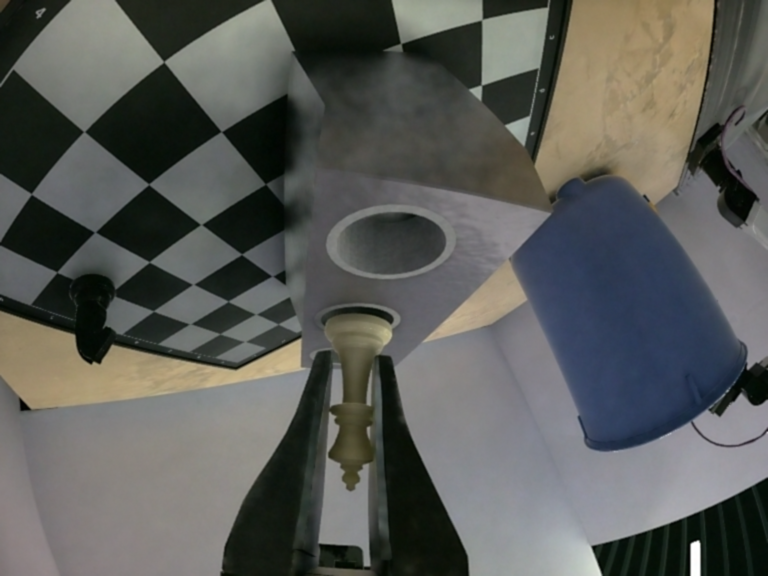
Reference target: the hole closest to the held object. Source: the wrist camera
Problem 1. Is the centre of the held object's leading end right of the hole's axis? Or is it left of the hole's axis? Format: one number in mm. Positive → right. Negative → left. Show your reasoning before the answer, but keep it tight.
Leading end at (358, 327), hole at (357, 321)
Gap along the axis ≈ 2.6 mm
Pushed straight in, it lands at (358, 320)
Its miss has a component of 1.1 px right
Scale that way ≈ 2.55 px/mm
Offset = 1.1 / 2.55 = 0.4 mm
Final answer: 0.4

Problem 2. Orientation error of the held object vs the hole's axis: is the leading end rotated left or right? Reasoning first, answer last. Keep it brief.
Leading end at (358, 327)
50 mm back along its center line: (351, 458)
If it were straight, that would be at (361, 458)
The difference has a component of 9.6 px left
At about 2.88 px/mm, that's 9.6 / 2.88 = 3.3 mm
Its tail end leans asin(3.3 / 50) = 4° that way, so its leading end points right
Final answer: Right

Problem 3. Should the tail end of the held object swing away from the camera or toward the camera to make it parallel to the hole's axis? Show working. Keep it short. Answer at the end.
If it were straight, the held object would be seen about 69° from end-on
It's seen about 67° from end-on
Its tail end leans 69 - 67 = 2° toward the camera, so its leading end points away from the camera
Final answer: Away
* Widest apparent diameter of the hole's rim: 73 px
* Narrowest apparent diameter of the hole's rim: 27 px
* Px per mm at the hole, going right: 2.5
